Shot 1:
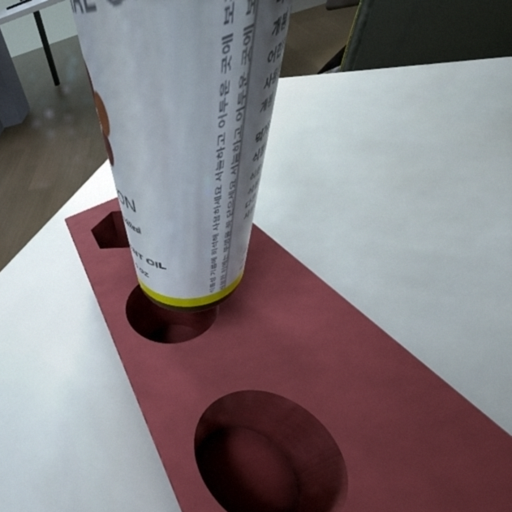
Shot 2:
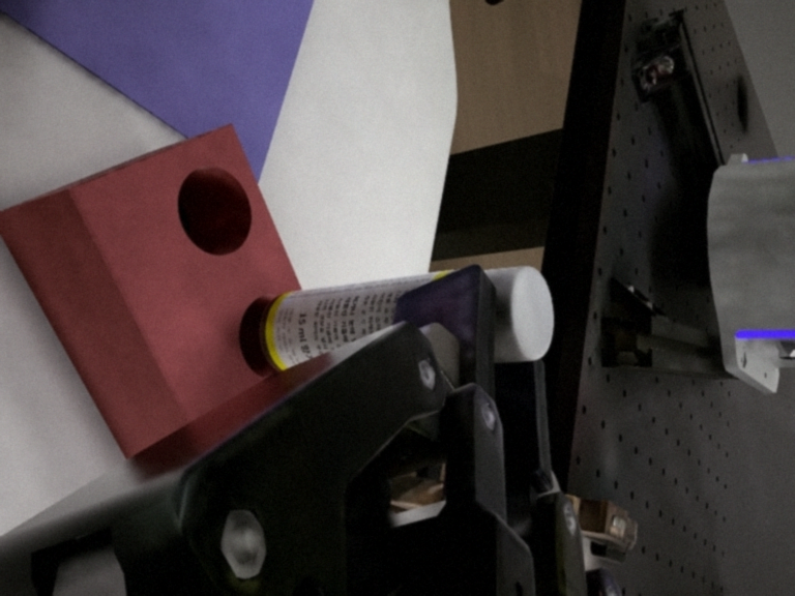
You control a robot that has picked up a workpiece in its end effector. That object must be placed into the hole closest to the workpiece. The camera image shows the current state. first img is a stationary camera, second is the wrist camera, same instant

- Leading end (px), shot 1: [187, 276]
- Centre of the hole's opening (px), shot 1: [170, 304]
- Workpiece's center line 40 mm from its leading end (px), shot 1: [183, 82]
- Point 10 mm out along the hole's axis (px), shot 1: [168, 281]
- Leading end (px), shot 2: [288, 333]
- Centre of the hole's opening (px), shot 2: [272, 336]
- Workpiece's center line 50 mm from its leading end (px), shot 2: [431, 323]
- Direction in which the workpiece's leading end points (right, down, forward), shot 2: [-0.79, 0.08, 0.60]
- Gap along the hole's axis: 12.0 mm
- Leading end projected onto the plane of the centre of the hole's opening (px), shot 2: [260, 335]
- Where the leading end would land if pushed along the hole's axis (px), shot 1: [188, 305]

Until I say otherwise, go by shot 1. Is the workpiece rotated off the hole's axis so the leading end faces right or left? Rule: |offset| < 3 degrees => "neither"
neither

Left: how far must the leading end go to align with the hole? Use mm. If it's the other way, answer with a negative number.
4.8

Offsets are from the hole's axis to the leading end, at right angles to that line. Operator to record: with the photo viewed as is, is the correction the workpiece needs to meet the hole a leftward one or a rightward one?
Leftward
